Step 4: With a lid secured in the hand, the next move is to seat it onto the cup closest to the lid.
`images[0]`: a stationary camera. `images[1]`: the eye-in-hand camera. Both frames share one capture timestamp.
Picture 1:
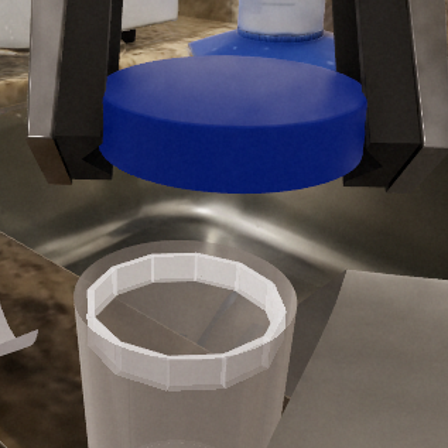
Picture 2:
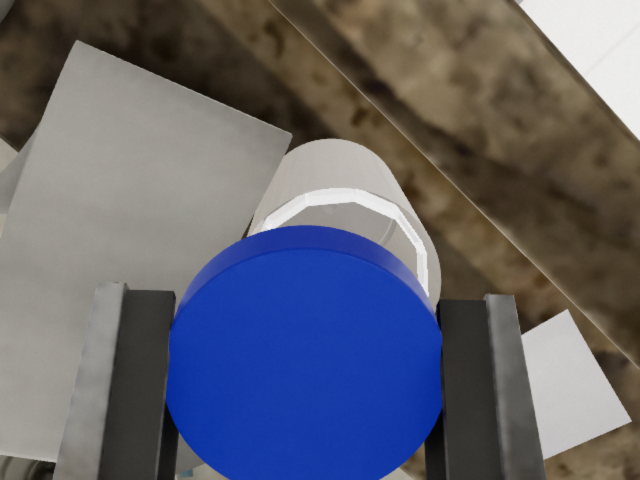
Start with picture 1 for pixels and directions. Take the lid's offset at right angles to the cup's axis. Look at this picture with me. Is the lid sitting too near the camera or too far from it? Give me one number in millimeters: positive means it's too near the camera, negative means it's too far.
+2 mm
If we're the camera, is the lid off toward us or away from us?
toward us
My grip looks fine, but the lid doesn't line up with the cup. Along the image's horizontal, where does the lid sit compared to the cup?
To the right of it.
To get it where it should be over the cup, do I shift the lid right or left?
left
